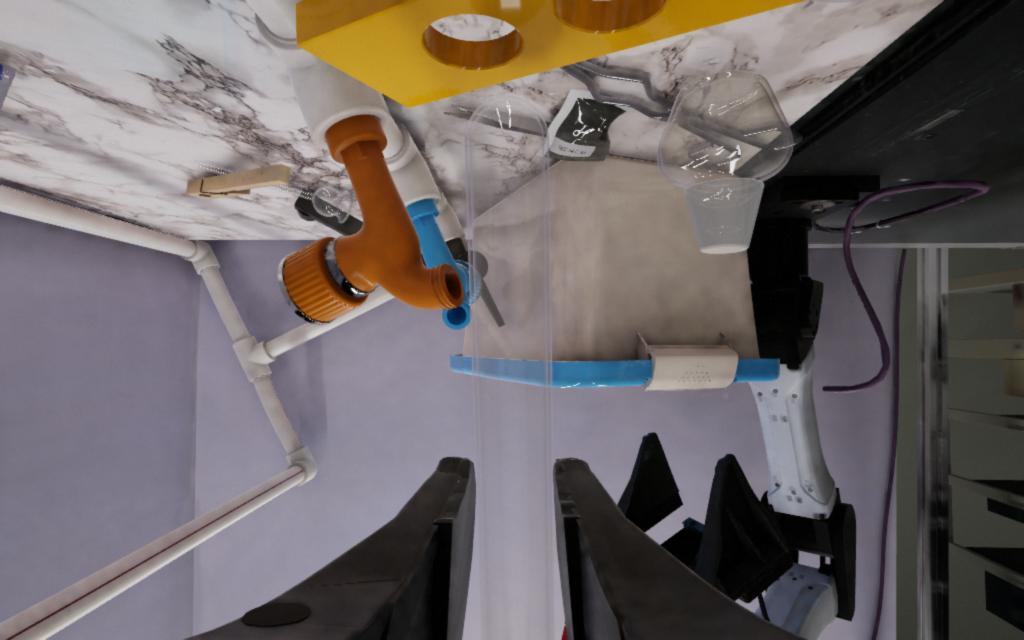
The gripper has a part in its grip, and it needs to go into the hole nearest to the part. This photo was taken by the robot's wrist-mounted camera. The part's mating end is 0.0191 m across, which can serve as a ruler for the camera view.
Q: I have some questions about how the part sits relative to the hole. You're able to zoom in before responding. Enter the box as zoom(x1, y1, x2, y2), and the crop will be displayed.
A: zoom(290, 0, 720, 430)
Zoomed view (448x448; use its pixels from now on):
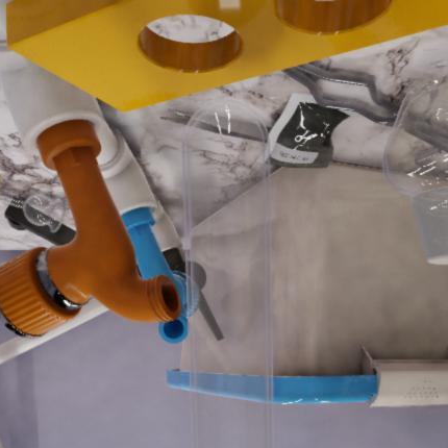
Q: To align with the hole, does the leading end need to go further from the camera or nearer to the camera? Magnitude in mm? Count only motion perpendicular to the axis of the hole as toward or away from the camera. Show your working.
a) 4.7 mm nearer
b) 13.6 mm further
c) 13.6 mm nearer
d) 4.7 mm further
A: Leading end at [224, 100], hole at [190, 46]
Gap along the axis ≈ 9.6 mm
Pushed straight in, it lands at [225, 58]
Its miss has a component of 11.3 px further from the camera
Scale that way ≈ 2.43 px/mm
Offset = 11.3 / 2.43 = 4.7 mm
Final answer: a
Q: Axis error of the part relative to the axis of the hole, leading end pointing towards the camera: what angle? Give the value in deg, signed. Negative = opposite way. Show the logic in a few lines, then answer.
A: If it were straight, the part would be seen about 66° from end-on
It's seen about 76° from end-on
Its back end leans 76 - 66 = 10° further from the camera, so its leading end points nearer to the camera
Final answer: 10
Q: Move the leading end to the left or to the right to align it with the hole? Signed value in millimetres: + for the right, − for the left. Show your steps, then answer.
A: Leading end at [224, 100], hole at [190, 46]
Gap along the axis ≈ 9.6 mm
Pushed straight in, it lands at [225, 58]
Its miss has a component of 34.6 px to the right
Scale that way ≈ 4.61 px/mm
Offset = 34.6 / 4.61 = 7.5 mm
Final answer: -7.5
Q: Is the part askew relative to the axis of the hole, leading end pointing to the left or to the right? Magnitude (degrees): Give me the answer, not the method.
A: 2° left
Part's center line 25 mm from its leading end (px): [227, 216]
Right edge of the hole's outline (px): [242, 47]
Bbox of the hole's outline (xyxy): [138, 15, 241, 71]
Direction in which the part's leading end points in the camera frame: [-0.02, -0.99, -0.14]
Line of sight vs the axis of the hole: 61°
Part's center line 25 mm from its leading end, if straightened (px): [224, 213]
